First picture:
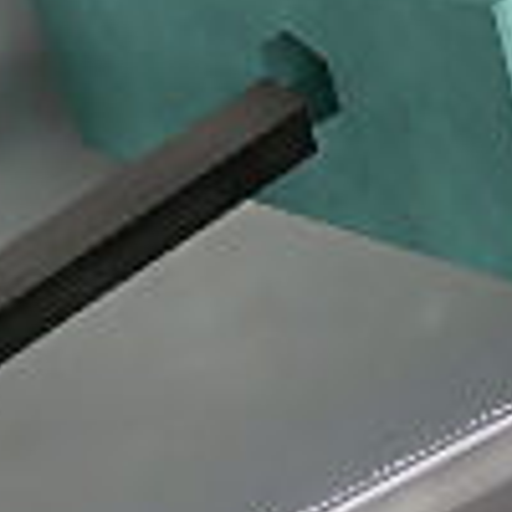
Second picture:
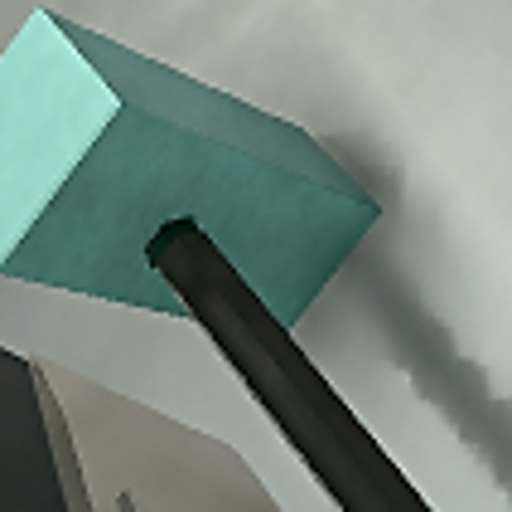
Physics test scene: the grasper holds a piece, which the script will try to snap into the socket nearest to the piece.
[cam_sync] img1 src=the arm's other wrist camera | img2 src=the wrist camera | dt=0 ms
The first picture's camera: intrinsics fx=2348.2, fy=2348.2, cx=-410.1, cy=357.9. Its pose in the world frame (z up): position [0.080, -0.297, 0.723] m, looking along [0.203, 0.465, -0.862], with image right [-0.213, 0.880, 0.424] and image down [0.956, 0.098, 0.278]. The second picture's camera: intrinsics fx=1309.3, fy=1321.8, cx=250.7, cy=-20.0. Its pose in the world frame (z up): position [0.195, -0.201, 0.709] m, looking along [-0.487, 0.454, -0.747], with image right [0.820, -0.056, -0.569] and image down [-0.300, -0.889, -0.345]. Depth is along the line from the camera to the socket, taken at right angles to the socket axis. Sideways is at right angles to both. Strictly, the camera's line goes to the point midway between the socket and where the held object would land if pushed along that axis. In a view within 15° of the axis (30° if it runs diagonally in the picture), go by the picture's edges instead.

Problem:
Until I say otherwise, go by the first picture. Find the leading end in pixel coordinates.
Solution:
x=280, y=120
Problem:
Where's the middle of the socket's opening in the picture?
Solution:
x=300, y=78
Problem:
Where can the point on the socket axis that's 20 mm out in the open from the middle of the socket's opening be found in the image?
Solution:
x=124, y=193
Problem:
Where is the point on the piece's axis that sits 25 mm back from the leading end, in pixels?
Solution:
x=57, y=269
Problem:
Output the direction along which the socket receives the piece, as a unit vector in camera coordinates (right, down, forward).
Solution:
[0.82, -0.52, 0.24]
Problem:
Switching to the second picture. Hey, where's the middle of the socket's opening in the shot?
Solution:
x=172, y=242
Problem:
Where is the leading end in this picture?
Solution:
x=183, y=256
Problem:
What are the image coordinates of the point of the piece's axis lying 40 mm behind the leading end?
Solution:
x=360, y=478
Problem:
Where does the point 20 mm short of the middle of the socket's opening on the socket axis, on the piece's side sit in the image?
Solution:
x=251, y=340
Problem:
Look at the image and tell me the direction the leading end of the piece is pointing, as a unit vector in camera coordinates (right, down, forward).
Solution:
[-0.55, -0.50, 0.67]
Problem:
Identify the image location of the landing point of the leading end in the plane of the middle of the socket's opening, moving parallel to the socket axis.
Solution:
x=165, y=233
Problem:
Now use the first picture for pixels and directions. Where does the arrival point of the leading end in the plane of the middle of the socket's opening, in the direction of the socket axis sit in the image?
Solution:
x=322, y=92
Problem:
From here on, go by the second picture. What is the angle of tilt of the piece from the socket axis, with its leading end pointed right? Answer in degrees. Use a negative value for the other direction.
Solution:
0
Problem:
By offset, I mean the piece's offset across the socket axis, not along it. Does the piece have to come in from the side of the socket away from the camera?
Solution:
No
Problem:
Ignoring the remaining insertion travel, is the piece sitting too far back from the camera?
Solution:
No.
